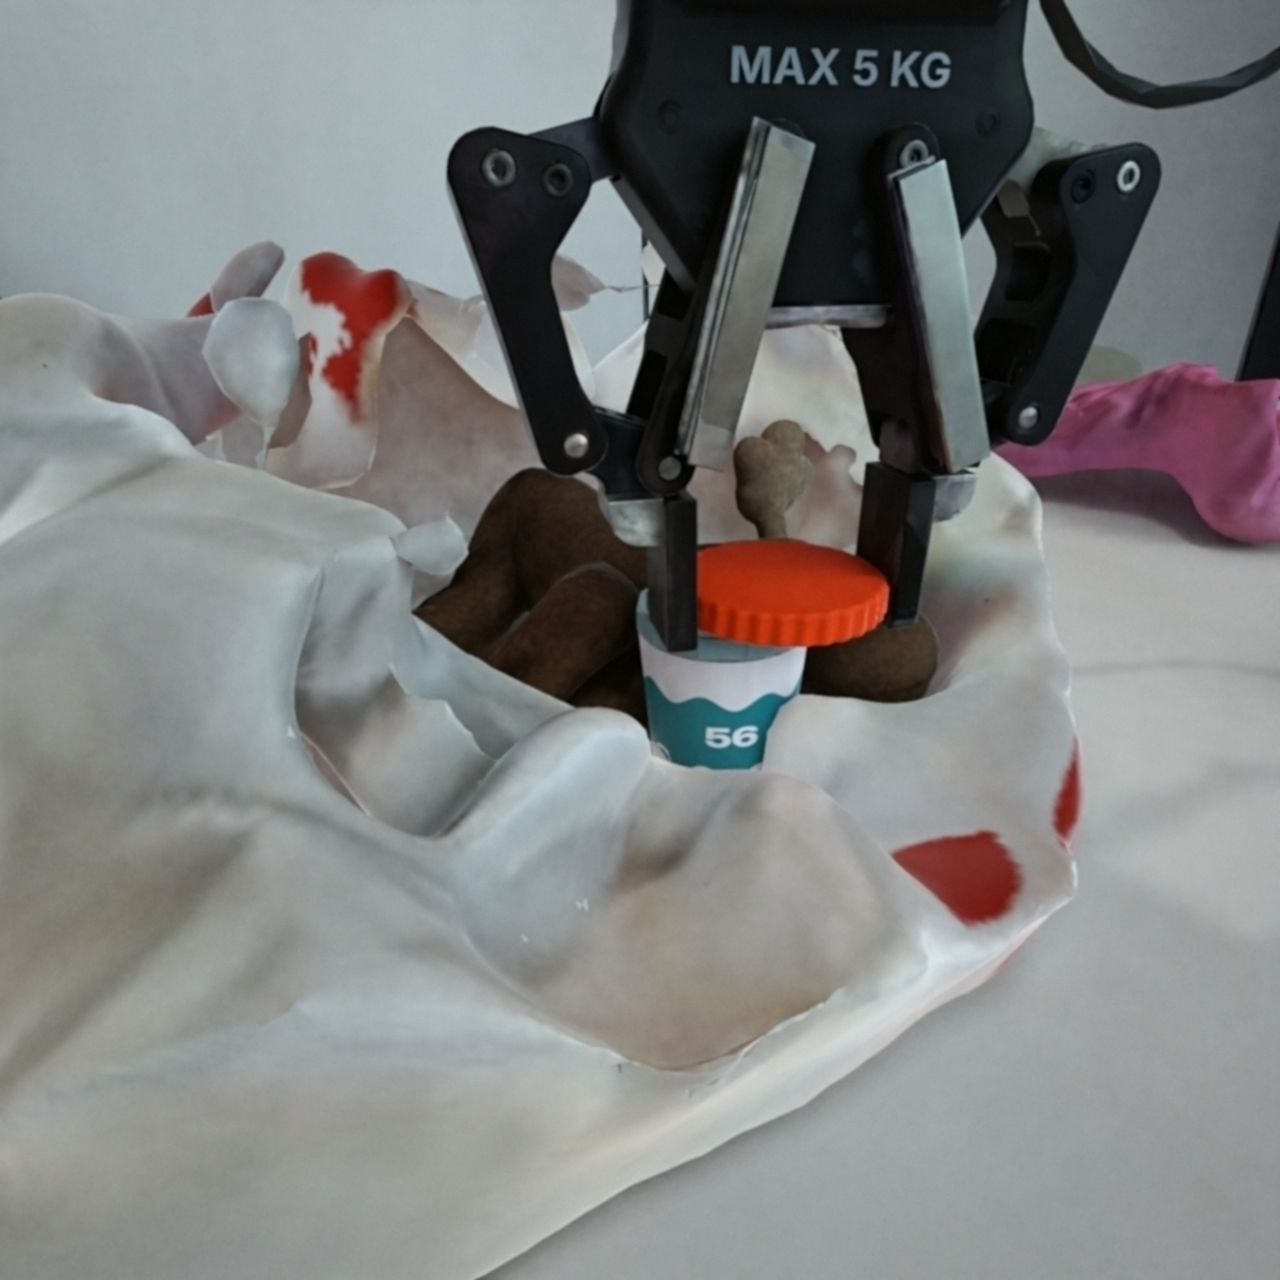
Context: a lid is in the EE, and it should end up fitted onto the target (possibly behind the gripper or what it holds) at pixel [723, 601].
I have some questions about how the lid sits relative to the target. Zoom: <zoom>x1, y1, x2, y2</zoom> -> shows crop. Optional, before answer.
<zoom>640, 370, 1120, 850</zoom>
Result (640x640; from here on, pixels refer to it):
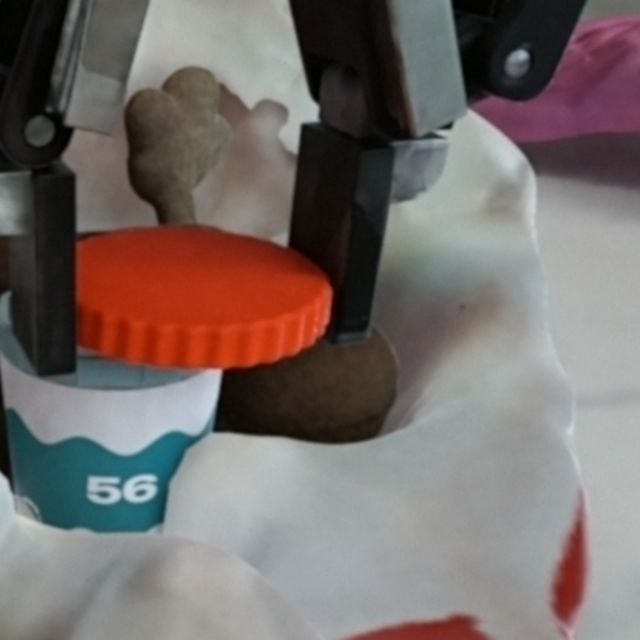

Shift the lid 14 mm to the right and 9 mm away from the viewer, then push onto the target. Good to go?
No. That move goes the wrong way. Move the lid 14 mm to the left and 9 mm away from the viewer. Then slide it straight on.

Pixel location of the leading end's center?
[182, 310]

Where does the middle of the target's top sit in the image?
[110, 308]

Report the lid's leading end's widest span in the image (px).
284

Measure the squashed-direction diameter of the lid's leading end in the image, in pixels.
110

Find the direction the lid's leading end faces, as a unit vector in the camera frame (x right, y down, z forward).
[0.02, 0.90, 0.43]

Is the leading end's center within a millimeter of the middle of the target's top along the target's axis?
No

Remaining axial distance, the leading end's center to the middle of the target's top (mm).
4 mm

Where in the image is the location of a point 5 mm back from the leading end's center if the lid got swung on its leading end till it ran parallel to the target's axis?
[183, 285]

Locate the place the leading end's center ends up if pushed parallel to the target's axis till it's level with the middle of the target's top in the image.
[181, 330]
